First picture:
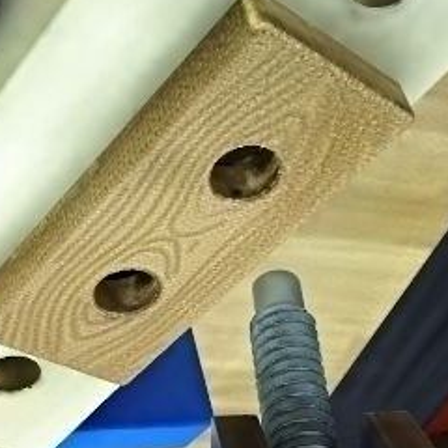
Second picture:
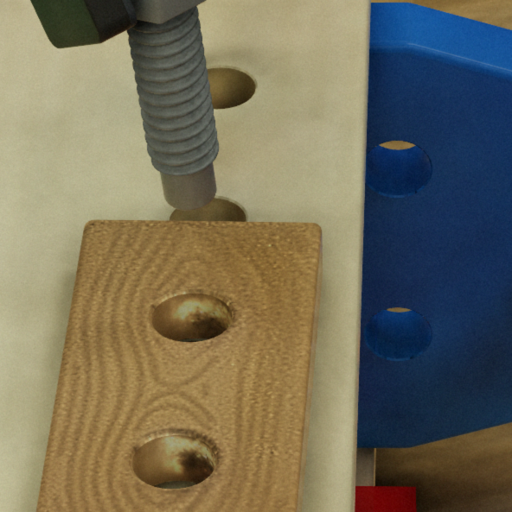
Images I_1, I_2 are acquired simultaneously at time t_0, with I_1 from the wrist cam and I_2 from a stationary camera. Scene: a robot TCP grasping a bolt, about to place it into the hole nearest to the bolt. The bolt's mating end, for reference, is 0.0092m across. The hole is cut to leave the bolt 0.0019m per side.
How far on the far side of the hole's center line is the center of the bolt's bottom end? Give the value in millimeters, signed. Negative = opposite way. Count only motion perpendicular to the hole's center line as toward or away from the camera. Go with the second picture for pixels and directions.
-1.8

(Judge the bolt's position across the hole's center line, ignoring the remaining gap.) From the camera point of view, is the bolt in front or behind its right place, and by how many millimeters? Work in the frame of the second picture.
In front, 1.8 mm

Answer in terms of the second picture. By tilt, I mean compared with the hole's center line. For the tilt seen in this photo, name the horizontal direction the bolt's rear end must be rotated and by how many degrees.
Right, 5°

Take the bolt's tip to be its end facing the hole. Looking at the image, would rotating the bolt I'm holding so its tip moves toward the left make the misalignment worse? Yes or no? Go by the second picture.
No

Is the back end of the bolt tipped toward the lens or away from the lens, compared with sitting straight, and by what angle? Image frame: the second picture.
Toward the lens, 5°

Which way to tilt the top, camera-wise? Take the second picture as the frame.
Away from the camera.

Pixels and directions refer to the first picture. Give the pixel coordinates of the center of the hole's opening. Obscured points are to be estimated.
(245, 174)

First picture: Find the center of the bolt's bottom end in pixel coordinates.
(275, 284)

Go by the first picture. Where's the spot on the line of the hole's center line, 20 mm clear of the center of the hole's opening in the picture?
(270, 252)

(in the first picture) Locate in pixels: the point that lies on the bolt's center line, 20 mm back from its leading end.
(290, 378)

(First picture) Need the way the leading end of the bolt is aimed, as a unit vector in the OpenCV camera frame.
[-0.06, -0.82, 0.57]

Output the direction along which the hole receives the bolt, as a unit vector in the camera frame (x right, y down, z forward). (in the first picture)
[-0.17, -0.79, 0.58]

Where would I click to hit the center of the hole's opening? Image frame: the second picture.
(191, 315)

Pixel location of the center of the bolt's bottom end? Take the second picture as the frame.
(190, 194)

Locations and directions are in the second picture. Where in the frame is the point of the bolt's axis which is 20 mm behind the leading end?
(175, 98)

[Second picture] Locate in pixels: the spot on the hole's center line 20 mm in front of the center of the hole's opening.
(186, 216)

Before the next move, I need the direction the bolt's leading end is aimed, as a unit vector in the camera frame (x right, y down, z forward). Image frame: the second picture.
[0.16, 0.71, 0.69]

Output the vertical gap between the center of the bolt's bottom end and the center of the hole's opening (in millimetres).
25.7 mm

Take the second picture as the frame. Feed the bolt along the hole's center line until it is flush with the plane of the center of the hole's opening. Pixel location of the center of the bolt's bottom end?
(196, 322)

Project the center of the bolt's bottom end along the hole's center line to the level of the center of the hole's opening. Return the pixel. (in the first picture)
(242, 182)
